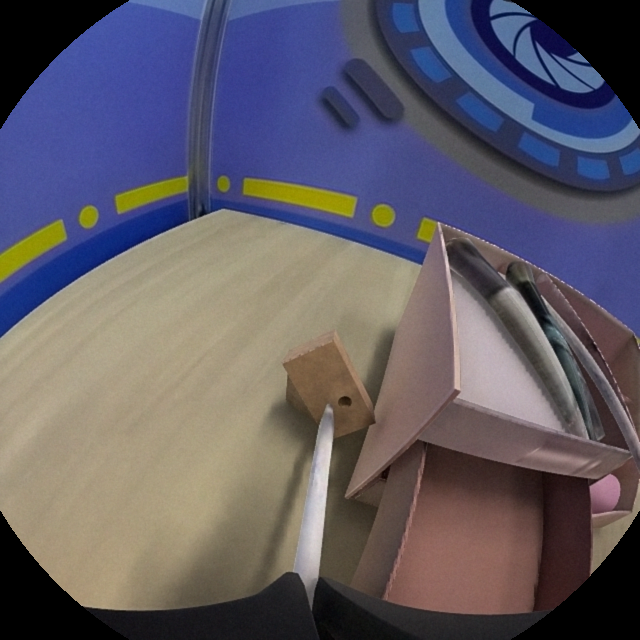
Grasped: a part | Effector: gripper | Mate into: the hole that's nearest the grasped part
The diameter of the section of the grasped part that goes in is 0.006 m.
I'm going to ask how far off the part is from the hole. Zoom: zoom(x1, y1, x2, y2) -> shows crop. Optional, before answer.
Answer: zoom(280, 350, 380, 450)
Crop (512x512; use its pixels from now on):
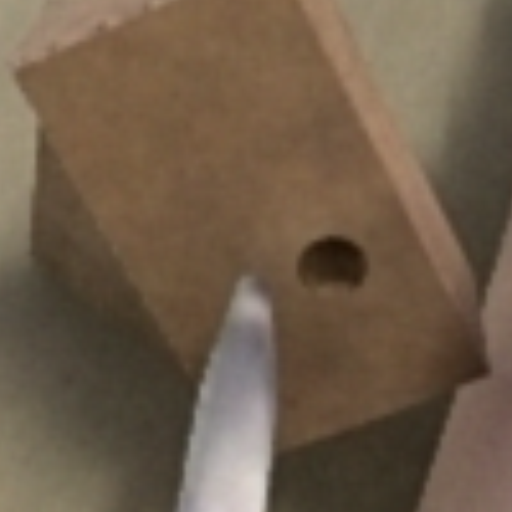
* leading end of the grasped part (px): [253, 288]
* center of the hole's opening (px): [332, 267]
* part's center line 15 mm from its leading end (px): [239, 395]
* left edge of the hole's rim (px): [295, 265]
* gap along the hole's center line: 1.1 mm
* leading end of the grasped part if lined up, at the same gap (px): [332, 272]
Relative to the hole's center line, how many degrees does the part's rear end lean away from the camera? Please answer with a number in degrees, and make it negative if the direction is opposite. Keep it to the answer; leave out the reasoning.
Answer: 7
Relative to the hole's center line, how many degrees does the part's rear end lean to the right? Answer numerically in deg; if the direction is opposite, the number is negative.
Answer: -1
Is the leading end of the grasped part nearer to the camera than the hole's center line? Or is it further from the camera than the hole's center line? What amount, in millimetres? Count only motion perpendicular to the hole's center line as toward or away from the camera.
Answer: 2.3 mm further
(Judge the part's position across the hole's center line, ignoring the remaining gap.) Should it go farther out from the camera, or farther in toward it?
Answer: Farther in toward the camera, 2.3 mm.
